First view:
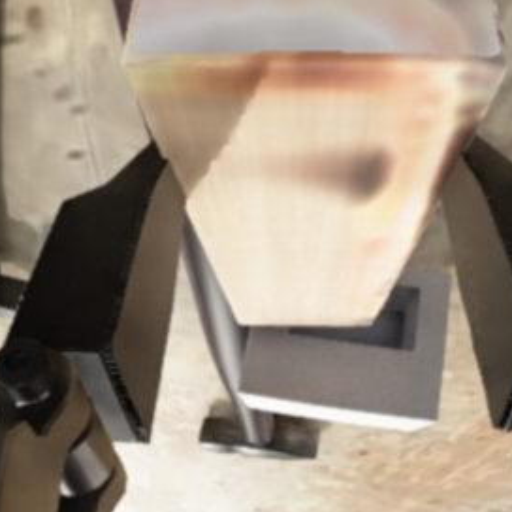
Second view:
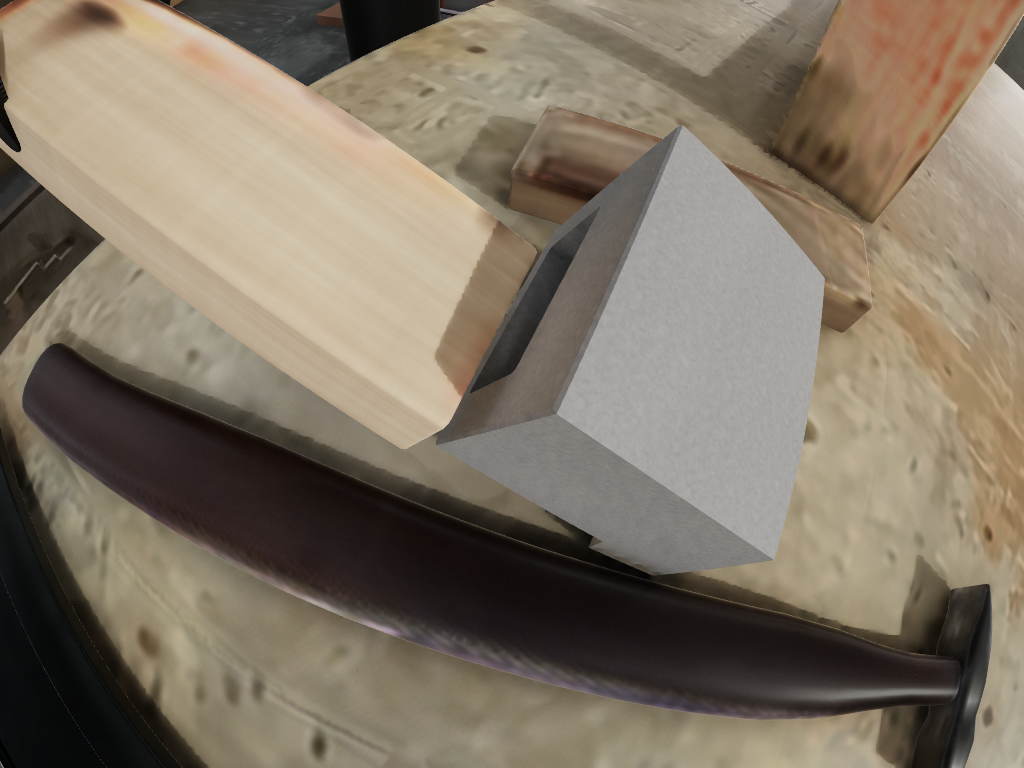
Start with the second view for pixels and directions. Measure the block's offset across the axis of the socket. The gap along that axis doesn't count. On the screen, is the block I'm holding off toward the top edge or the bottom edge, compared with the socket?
bottom

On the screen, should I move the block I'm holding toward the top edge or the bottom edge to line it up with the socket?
top

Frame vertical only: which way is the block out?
Toward the bottom

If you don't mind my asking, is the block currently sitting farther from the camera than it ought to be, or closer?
closer

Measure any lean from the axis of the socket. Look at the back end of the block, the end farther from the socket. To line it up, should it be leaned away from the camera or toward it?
Away

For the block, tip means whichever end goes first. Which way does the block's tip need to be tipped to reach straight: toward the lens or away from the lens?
Toward the lens, by 2°.
